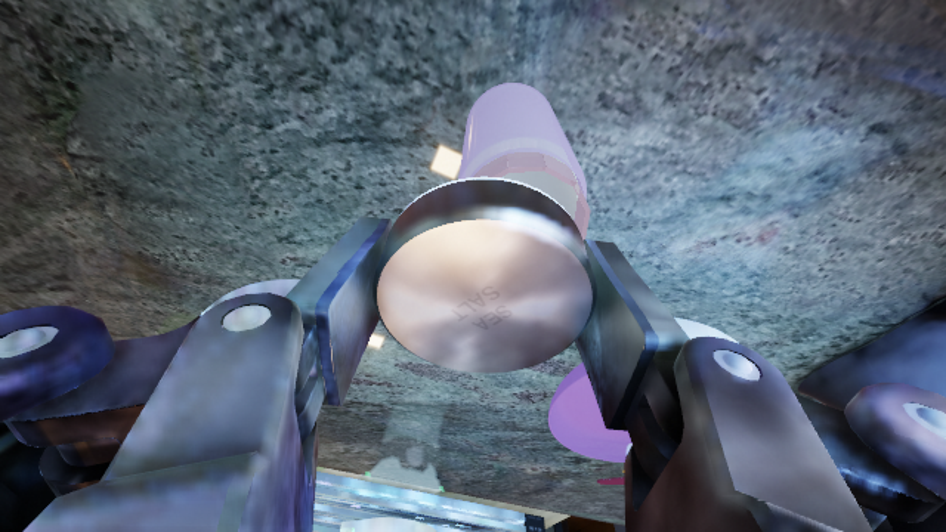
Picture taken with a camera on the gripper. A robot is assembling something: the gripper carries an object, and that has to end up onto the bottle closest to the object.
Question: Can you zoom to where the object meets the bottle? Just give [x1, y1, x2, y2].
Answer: [280, 0, 690, 410]
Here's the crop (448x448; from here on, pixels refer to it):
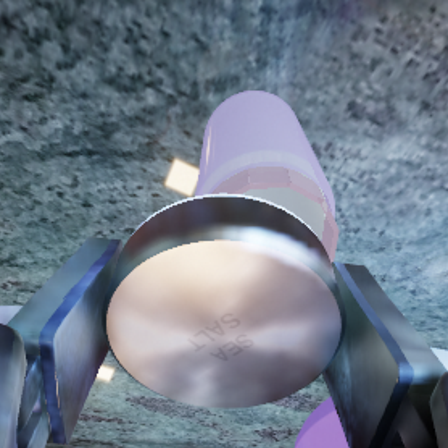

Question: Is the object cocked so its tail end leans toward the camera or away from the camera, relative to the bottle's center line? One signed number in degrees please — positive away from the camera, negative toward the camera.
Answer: 0

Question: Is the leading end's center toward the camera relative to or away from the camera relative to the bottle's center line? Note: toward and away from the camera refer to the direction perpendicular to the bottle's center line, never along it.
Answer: toward

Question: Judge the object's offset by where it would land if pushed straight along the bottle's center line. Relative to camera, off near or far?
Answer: Near

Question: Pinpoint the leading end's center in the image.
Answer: (223, 292)

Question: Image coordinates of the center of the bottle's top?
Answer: (266, 248)

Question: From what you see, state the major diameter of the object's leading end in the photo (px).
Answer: 215 px

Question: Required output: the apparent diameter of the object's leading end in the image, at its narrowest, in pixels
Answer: 169 px

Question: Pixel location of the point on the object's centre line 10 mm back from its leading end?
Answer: (222, 325)

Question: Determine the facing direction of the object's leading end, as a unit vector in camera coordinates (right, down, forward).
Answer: [0.03, -0.63, 0.78]

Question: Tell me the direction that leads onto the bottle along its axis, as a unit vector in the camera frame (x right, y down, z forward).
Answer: [0.03, -0.63, 0.78]

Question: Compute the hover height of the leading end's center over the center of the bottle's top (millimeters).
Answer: 27 mm

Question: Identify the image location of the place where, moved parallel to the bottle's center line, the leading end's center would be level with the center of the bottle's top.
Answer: (223, 227)
